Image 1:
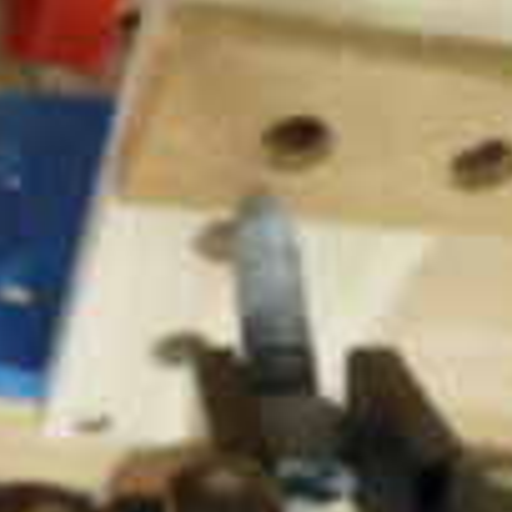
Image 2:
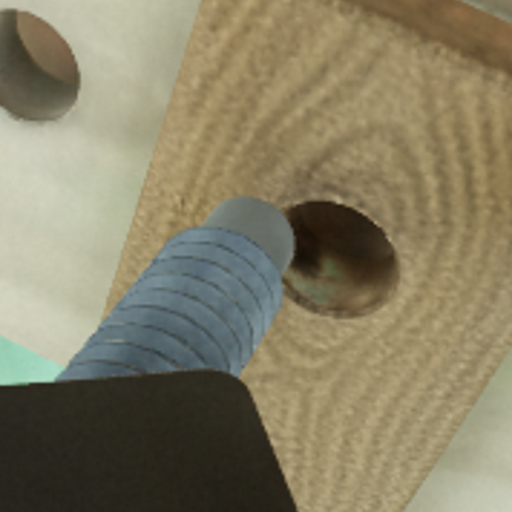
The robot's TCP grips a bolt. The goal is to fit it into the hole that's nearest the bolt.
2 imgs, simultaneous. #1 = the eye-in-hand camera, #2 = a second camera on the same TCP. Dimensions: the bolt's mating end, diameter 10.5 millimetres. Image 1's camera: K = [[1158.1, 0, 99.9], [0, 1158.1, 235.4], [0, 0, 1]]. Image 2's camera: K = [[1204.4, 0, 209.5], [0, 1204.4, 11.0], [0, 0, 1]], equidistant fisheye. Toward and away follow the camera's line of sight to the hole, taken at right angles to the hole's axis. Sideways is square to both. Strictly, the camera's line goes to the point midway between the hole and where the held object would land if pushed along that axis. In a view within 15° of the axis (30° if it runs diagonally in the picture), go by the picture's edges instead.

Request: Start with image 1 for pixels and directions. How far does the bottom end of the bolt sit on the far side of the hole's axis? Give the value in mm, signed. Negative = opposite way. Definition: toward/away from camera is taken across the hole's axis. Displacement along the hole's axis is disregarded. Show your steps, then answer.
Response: Image 1: leading end at (258,202), hole at (294,145)
Image 2: leading end at (253,233), hole at (329,260)
Let g be the gap along the axis, d the offset away from image 1's camera, and s the offset to the right in image 1
s ≈ -8.0 mm
In image 1 it looks 8.0 mm out along the axis: 0.76 g + 0.65 d + 0.02 s = 8.0
In image 2 it looks -7.2 mm across the axis (right is positive): -0.86 d + 0.52 s = -7.2
Solving: g = 7.7 mm, d = 3.5 mm
=> 3.5
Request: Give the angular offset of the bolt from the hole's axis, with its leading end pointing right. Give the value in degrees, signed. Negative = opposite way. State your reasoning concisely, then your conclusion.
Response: Leading end at (258,202)
50 mm back along its center line: (293,473)
If it were straight, that would be at (314,473)
The difference has a component of 20.5 px left
At about 7.09 px/mm, that's 20.5 / 7.09 = 2.9 mm
Its tail end leans asin(2.9 / 50) = 3° that way, so its leading end points right
=> 3
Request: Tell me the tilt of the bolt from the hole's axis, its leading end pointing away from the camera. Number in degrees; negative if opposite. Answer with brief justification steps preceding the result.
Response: If it were straight, the bolt would be seen about 52° from end-on
It's seen about 51° from end-on
Its tail end leans 52 - 51 = 1° towards the camera, so its leading end points away from the camera
=> 1
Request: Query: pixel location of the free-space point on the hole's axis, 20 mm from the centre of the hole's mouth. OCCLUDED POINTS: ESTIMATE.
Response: (317,238)
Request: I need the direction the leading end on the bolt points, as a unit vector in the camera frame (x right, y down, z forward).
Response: [-0.01, -0.79, 0.62]
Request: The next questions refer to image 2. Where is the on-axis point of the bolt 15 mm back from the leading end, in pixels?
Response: (188,326)
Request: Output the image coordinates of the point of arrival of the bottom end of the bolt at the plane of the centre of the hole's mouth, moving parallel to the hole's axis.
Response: (281,190)
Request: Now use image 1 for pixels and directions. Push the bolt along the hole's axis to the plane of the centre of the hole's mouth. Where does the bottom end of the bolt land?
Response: (251,168)
